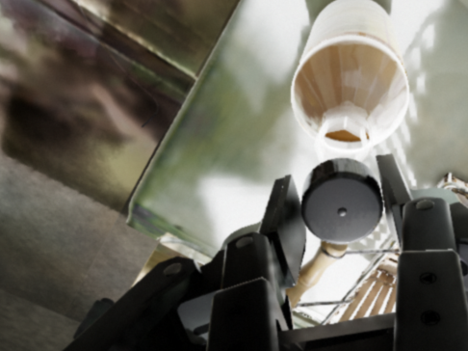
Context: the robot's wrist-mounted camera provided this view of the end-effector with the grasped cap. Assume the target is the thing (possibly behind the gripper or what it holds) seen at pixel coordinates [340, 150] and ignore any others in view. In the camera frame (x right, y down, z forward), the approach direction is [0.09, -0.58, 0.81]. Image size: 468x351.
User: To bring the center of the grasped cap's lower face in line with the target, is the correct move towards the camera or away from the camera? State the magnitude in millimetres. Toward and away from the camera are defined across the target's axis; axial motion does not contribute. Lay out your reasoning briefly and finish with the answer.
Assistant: Leading end at (341, 193), target at (340, 150)
Gap along the axis ≈ 34.9 mm
Pushed straight on, it lands at (345, 145)
Its miss has a component of 5.2 px towards the camera
Scale that way ≈ 1.85 px/mm
Offset = 5.2 / 1.85 = 2.8 mm
Answer: 2.8 mm away
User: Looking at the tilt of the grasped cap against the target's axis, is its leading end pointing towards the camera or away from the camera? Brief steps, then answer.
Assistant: Leading end at (341, 193)
10 mm back along its center line: (341, 207)
If it were straight, that would be at (339, 211)
The difference has a component of 4.0 px towards the camera
At about 2.1 px/mm, that's 4.0 / 2.1 = 1.9 mm
Its tail end leans asin(1.9 / 10) = 11° that way, so its leading end points away from the camera
Answer: away
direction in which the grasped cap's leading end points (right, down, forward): [0.03, -0.42, 0.91]
